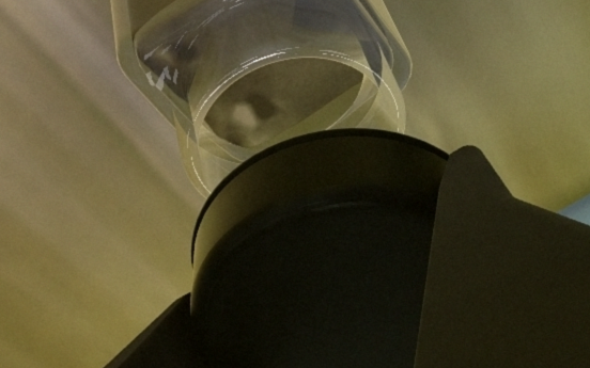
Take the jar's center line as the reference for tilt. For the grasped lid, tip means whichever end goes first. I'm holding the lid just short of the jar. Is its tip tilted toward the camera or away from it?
Away from the camera.
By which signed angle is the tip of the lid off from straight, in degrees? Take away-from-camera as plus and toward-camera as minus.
+7°
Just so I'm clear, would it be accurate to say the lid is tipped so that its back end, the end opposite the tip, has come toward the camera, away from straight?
Yes
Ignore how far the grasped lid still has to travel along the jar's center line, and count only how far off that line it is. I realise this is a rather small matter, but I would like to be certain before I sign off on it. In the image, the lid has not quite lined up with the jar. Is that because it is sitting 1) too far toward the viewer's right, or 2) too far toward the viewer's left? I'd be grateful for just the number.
1
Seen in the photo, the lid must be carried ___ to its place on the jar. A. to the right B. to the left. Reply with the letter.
B
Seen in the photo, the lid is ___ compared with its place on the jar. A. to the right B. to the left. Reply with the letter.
A
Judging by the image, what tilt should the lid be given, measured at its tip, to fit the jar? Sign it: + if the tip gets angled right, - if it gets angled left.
-8°
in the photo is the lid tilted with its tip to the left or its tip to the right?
right
